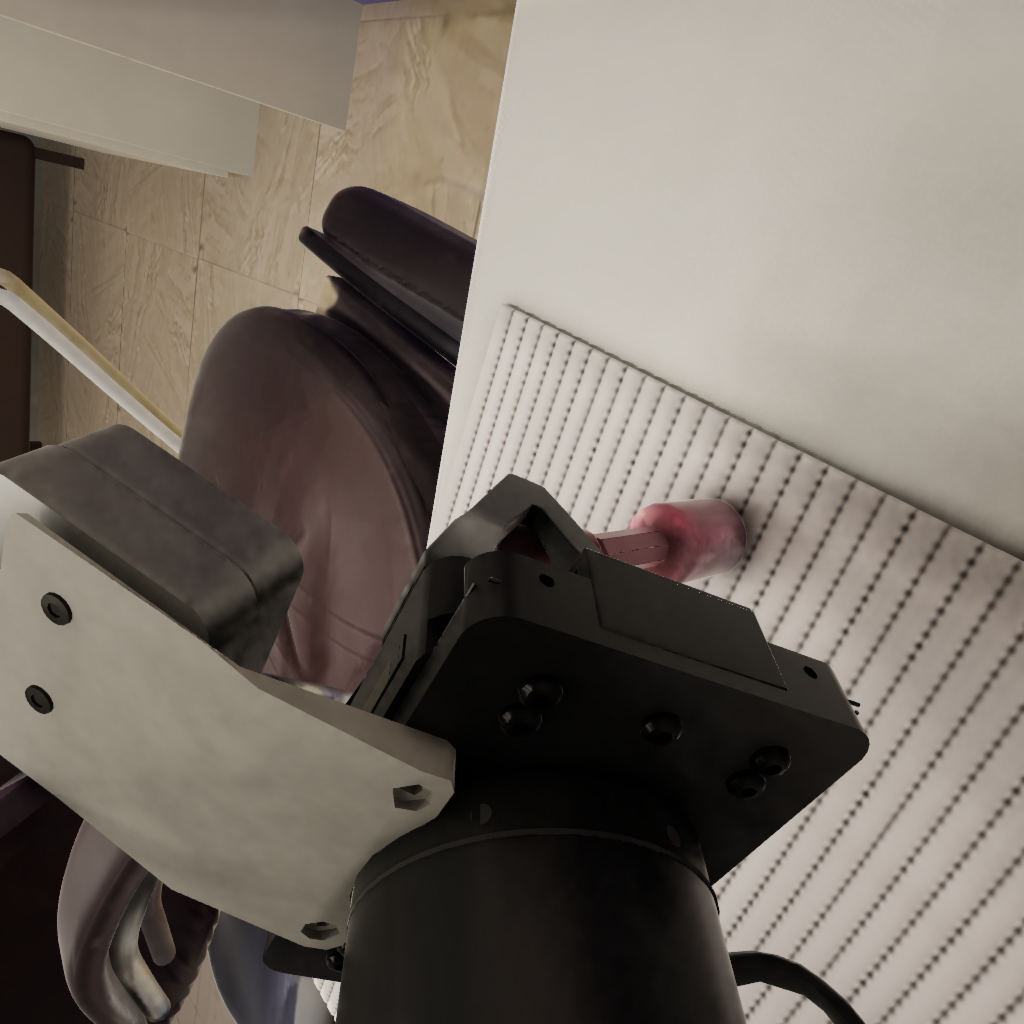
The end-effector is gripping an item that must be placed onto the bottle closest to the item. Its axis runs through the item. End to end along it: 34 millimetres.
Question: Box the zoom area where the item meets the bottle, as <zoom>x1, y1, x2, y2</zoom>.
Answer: <zoom>490, 450, 670, 630</zoom>
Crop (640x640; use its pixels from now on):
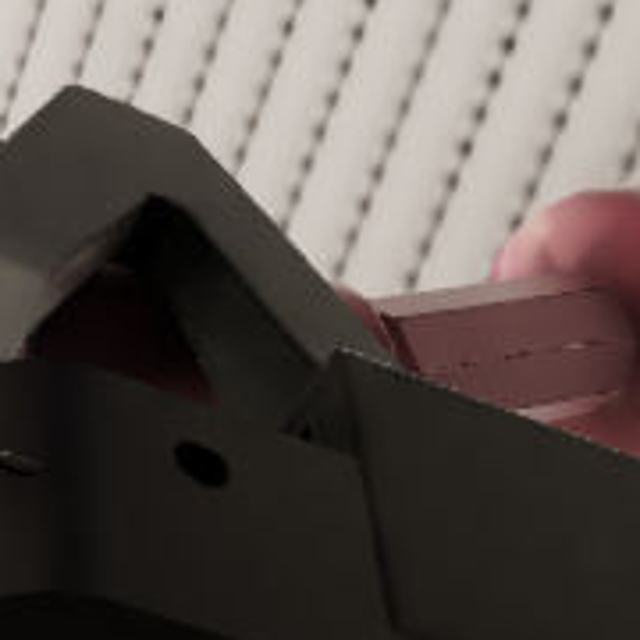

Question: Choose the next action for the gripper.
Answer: Tilt the item's back end 12° toward the bottom of the picture and 10° to the near side, pivoting on its leading end. Then push it straight on.
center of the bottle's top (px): (360, 379)
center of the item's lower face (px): (334, 384)
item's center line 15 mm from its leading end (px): (180, 368)
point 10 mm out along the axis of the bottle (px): (277, 393)
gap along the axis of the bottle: 3.4 mm
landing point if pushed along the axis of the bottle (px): (361, 379)
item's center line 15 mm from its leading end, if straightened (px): (206, 407)
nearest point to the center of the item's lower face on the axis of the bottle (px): (332, 384)
